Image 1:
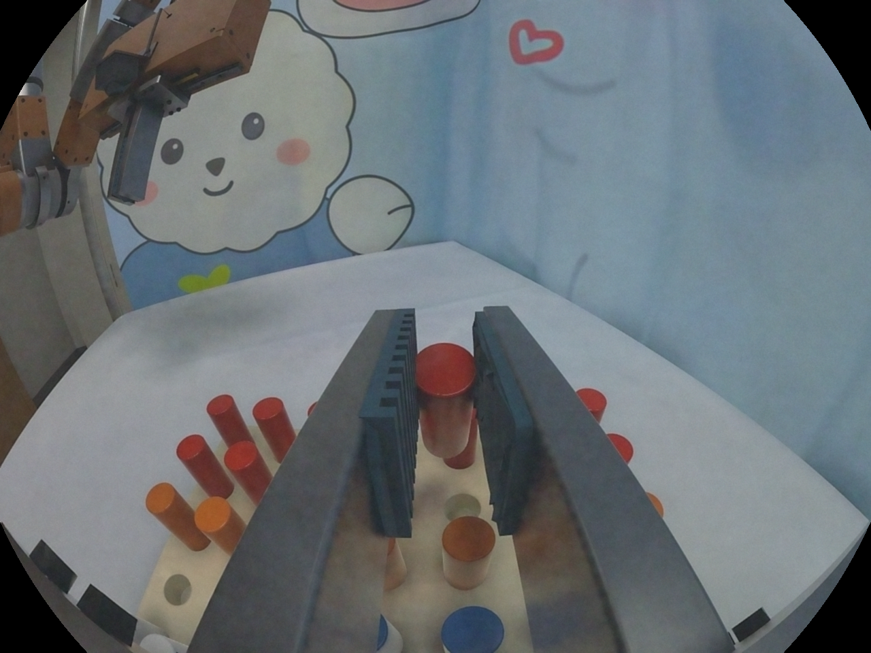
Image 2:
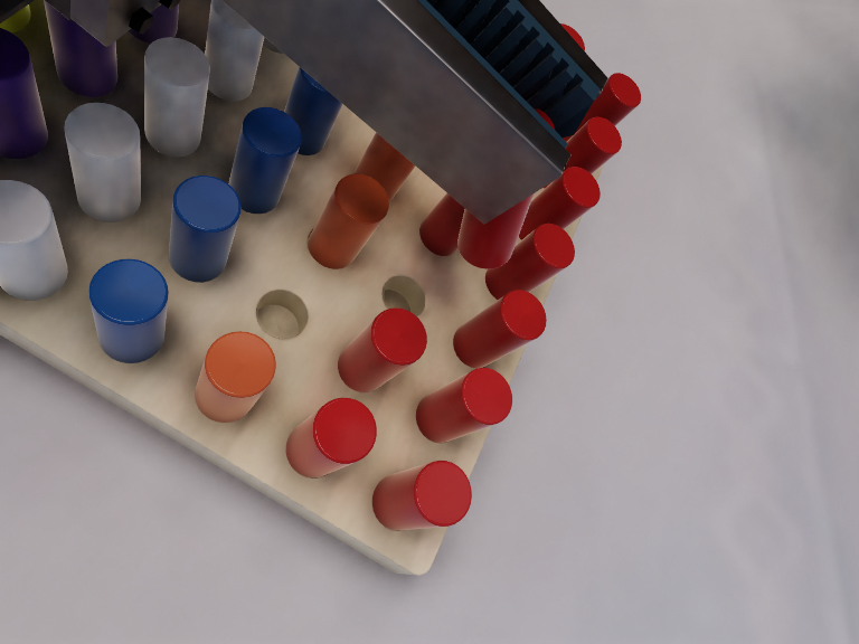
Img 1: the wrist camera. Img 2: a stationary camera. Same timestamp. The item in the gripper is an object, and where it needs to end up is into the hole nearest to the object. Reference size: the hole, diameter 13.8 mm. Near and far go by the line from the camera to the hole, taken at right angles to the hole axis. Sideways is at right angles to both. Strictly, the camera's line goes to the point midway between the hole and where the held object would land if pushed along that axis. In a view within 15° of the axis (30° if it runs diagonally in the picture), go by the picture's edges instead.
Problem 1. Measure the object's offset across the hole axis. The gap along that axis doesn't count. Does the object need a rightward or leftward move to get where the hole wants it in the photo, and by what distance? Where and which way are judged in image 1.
Rightward, 5.8 mm

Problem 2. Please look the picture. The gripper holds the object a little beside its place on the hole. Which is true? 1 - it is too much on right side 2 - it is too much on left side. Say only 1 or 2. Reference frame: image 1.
2

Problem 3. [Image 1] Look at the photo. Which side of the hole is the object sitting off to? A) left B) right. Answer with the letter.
A

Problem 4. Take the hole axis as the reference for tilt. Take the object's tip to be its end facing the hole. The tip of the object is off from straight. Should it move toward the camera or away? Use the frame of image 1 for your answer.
toward

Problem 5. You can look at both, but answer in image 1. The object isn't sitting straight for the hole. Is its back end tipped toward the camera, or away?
Toward

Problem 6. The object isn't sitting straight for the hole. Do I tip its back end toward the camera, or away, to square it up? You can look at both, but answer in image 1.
Away

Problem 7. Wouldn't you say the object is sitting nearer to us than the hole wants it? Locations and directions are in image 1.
No

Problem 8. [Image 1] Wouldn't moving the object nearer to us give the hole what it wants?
Yes

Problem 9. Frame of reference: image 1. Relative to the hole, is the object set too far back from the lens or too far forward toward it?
Too far back from the lens, 6.4 mm.
